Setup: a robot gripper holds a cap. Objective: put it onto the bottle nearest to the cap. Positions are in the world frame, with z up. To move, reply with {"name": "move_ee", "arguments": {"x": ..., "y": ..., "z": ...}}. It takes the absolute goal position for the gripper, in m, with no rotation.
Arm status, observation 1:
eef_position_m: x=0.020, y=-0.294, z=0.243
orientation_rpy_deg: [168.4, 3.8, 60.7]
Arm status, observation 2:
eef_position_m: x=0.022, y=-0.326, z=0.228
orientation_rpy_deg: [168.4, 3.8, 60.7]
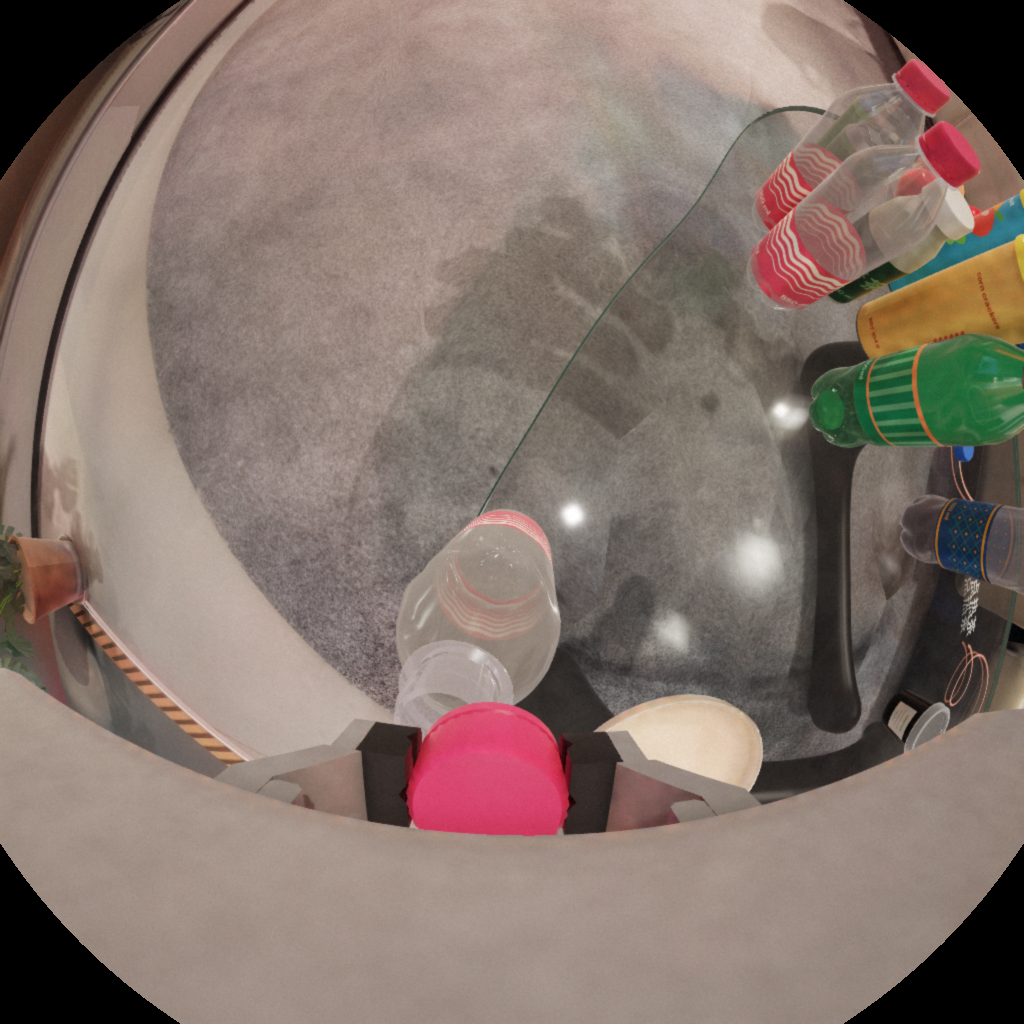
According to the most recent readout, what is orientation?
[168.4, 3.8, 60.7]
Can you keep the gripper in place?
{"name": "move_ee", "arguments": {"x": 0.022, "y": -0.326, "z": 0.228}}
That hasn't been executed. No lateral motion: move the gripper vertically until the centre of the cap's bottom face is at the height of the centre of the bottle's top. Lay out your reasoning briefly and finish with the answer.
Now at x=0.022, y=-0.326, z=0.228
Move by x=0.000, y=0.000, z=-0.011
x: 0.022 + 0.000 = 0.022
y: -0.326 + 0.000 = -0.326
z: 0.228 - 0.011 = 0.217
So: {"name": "move_ee", "arguments": {"x": 0.022, "y": -0.326, "z": 0.217}}
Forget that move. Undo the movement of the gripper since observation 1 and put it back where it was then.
{"name": "move_ee", "arguments": {"x": 0.020, "y": -0.294, "z": 0.243}}
